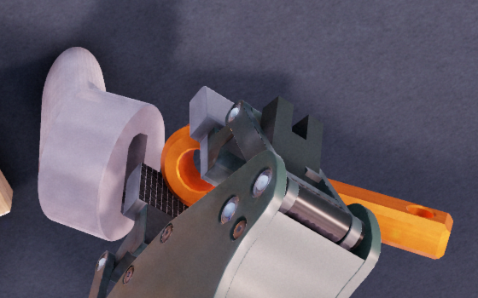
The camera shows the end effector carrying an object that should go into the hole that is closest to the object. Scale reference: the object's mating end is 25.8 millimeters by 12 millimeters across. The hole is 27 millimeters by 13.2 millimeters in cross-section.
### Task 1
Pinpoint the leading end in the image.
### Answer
(166, 153)

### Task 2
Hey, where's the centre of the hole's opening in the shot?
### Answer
(134, 173)

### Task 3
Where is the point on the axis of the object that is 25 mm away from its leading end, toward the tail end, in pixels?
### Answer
(244, 176)

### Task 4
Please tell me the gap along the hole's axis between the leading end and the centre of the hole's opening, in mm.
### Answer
9.8

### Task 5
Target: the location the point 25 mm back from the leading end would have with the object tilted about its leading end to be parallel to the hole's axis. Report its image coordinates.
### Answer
(244, 176)

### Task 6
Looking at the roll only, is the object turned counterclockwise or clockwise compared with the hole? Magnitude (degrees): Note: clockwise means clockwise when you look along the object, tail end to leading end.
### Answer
2° clockwise

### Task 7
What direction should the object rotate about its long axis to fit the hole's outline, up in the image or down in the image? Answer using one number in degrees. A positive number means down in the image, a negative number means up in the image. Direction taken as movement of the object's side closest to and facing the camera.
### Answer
2

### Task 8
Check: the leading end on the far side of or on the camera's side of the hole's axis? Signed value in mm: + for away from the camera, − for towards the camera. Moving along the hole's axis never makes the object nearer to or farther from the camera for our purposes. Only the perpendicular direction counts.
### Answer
-4.7

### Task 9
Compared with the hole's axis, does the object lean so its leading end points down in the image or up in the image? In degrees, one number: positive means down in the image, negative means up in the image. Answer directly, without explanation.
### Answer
0

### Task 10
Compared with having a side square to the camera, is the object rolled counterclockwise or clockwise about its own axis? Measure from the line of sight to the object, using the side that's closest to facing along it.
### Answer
Counterclockwise

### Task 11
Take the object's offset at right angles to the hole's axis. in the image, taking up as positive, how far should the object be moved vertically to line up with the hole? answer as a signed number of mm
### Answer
-8.8 mm

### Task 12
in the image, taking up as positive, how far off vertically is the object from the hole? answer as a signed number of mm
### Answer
+8.8 mm

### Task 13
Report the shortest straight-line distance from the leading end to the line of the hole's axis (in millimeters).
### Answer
10.0
